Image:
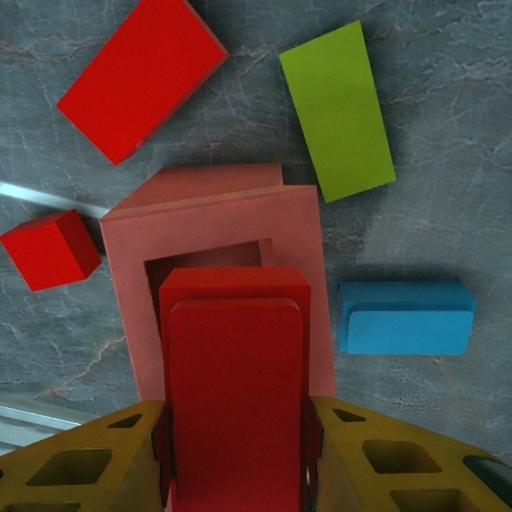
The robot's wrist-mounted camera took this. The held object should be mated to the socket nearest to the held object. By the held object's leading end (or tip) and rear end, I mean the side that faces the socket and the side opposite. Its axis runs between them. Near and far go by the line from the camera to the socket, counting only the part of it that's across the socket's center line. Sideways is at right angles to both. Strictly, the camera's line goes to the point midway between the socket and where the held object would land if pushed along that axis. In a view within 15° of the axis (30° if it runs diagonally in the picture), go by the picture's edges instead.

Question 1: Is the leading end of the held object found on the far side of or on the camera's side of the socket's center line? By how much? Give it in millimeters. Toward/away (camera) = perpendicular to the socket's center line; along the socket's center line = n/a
0.4 mm to the far side

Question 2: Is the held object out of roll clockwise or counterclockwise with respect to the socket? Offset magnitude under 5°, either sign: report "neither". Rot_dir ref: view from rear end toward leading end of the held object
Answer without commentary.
Clockwise

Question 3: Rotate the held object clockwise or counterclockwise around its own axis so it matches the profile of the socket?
Counterclockwise

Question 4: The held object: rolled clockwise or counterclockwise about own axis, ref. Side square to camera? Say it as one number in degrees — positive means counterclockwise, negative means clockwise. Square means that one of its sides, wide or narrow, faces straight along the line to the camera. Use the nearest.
+1.2

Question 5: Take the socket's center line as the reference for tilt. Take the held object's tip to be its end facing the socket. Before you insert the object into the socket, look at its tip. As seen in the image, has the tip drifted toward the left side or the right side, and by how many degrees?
The right side, 12.9 degrees

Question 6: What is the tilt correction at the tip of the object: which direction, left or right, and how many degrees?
Left, 12.9°

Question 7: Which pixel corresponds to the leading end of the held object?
[238, 381]

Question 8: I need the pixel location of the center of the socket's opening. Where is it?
[228, 359]

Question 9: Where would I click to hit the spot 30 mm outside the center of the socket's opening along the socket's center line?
[256, 416]

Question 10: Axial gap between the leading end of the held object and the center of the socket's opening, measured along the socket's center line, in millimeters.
12.7 mm

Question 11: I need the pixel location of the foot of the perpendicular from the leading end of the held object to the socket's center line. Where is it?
[238, 380]

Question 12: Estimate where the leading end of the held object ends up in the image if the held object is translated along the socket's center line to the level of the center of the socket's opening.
[228, 361]

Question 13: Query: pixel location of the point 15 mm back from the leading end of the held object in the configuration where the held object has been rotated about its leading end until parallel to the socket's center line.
[253, 412]
